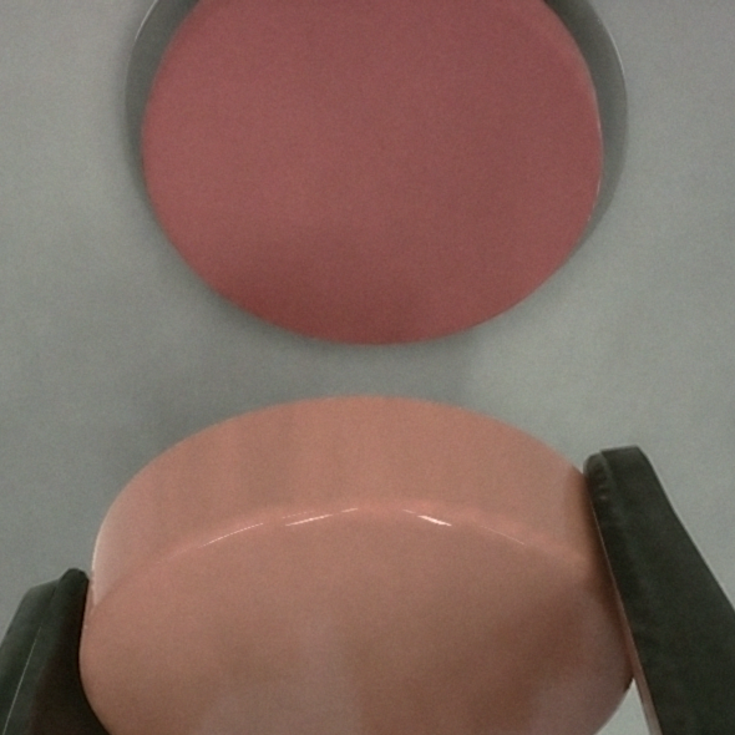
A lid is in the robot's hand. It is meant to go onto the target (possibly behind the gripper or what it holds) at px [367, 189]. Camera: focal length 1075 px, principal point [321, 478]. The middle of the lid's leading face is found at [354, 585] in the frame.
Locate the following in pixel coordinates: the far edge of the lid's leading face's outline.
[345, 720]

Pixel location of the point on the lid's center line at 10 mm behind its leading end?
[357, 663]

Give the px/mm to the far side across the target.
7.7

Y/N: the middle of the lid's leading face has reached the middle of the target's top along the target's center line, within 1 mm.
no

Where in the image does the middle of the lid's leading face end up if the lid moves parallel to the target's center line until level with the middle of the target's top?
[370, 366]

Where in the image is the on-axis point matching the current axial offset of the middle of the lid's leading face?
[347, 423]

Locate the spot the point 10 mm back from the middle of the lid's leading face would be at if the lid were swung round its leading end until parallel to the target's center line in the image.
[348, 669]

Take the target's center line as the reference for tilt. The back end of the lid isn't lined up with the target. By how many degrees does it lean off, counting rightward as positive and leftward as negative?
+5°

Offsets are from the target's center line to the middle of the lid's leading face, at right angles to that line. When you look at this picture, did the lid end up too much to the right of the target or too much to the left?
right

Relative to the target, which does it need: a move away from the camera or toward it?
toward

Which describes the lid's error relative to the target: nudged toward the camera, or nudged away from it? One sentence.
It's nudged away from the camera.

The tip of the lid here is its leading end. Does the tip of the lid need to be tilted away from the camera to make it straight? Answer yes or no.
no

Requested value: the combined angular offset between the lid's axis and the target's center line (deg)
8°
